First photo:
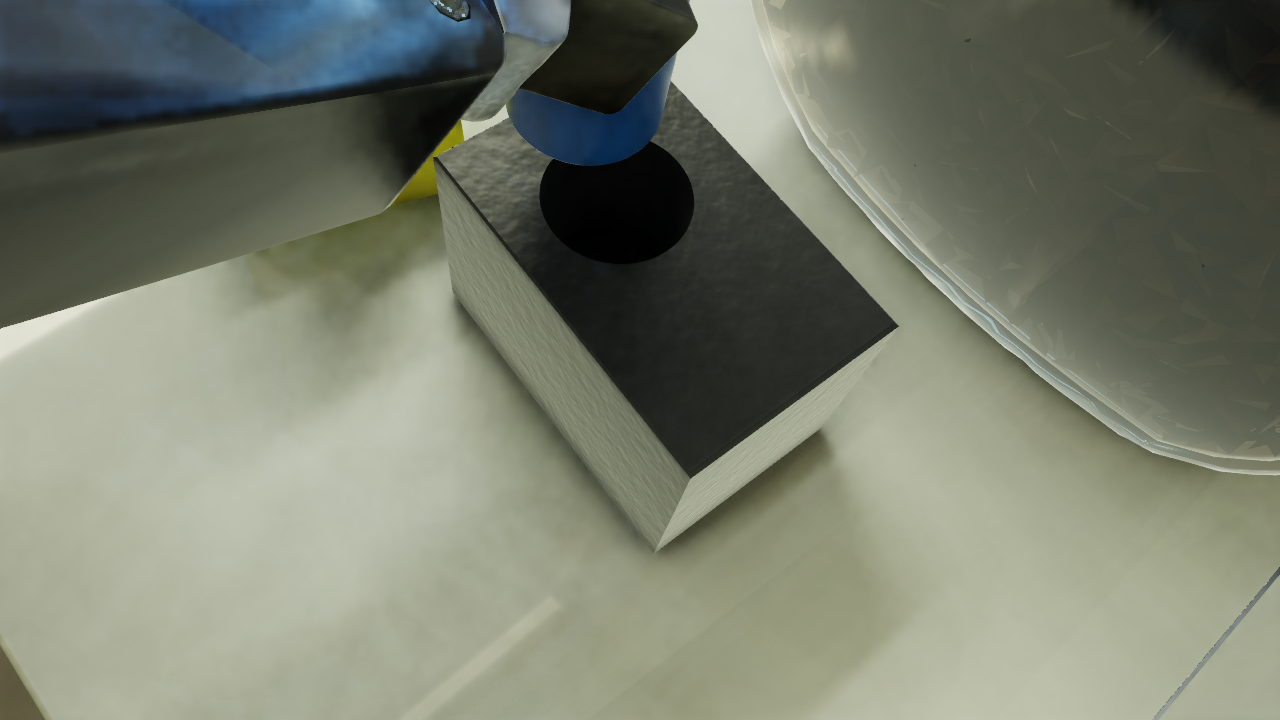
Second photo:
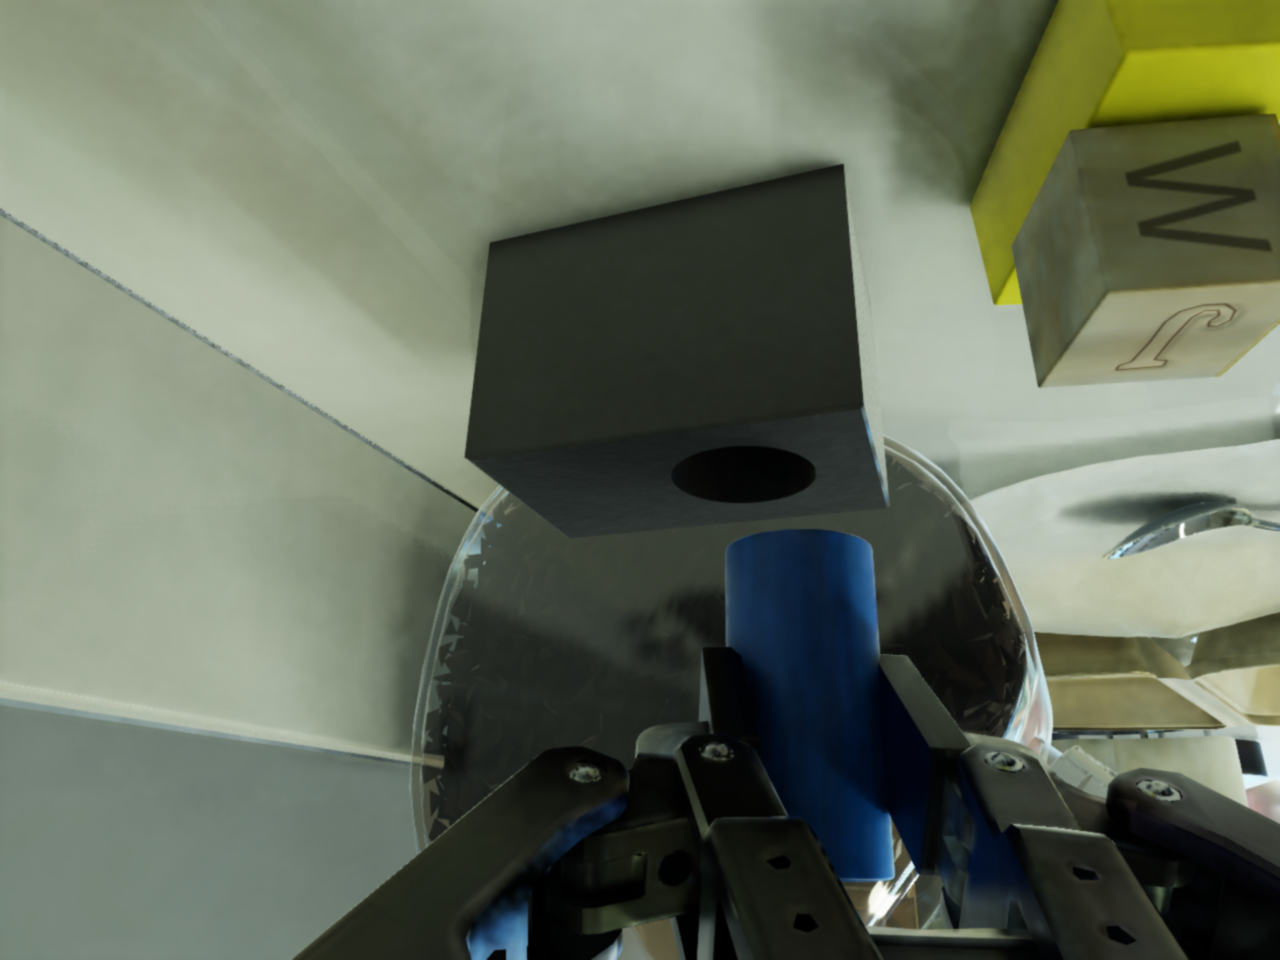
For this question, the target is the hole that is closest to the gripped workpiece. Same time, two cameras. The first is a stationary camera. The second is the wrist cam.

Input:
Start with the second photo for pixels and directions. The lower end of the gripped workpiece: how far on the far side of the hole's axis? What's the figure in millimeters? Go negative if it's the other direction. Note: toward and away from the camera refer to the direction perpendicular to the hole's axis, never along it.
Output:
-3.3
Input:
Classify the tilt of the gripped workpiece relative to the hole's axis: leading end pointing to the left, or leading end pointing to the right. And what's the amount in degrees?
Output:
1° right
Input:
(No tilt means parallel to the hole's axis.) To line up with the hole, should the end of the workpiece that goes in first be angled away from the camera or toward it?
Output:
away
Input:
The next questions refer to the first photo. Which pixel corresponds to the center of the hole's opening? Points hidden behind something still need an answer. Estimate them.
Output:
[617, 196]
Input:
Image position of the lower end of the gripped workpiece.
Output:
[584, 102]
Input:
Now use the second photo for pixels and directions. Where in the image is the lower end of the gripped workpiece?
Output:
[797, 549]
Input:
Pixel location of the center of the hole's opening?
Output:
[743, 476]
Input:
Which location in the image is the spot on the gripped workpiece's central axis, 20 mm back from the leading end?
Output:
[801, 649]
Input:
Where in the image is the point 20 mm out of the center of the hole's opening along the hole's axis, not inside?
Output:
[745, 566]
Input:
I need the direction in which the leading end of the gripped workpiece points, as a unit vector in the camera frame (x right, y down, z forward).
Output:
[0.03, -0.93, 0.36]
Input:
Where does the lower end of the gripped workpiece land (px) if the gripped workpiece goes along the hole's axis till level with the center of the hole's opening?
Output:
[794, 468]
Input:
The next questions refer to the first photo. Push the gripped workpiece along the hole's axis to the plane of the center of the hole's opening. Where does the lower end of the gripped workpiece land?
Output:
[579, 160]
